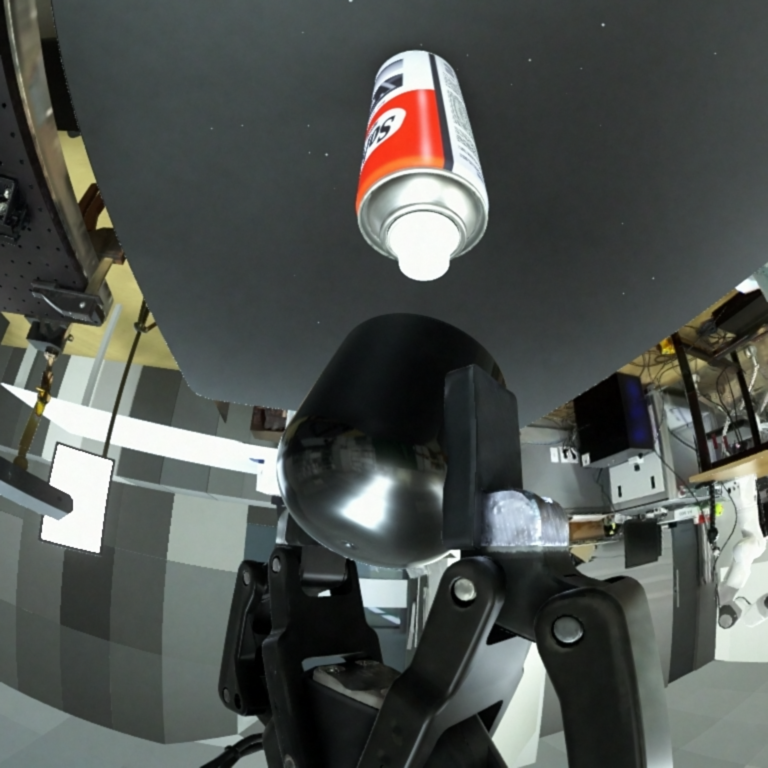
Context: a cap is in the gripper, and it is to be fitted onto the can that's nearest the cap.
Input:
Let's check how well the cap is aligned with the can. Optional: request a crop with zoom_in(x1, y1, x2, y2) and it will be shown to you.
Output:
zoom_in(240, 220, 690, 670)
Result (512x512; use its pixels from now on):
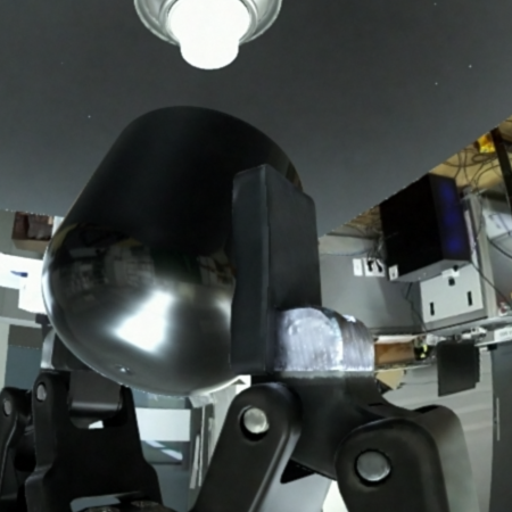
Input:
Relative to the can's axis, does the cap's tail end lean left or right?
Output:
Left
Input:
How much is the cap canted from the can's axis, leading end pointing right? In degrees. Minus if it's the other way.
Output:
16
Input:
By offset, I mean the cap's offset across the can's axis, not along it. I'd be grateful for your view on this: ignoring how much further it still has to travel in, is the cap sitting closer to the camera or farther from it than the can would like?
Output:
farther
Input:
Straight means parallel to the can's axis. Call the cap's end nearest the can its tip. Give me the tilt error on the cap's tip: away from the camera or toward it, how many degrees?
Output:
Away from the camera, 22°
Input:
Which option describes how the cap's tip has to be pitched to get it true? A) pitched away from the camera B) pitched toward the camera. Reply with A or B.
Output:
B
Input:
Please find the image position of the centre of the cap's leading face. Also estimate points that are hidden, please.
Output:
[203, 191]
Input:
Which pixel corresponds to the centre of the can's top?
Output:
[209, 52]
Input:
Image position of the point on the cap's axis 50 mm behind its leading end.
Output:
[128, 359]
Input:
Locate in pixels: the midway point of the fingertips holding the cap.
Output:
[175, 205]
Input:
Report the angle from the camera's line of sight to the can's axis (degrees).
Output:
48 degrees
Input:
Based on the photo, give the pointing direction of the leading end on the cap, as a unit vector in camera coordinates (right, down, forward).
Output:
[0.35, -0.66, 0.66]
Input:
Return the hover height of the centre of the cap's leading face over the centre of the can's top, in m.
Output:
0.0452 m
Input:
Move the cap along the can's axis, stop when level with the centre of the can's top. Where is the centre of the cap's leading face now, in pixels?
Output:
[203, 59]
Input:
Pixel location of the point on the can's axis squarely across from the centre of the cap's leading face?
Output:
[211, 186]
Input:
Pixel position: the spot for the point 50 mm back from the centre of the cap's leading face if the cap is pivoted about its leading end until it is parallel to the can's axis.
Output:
[200, 388]
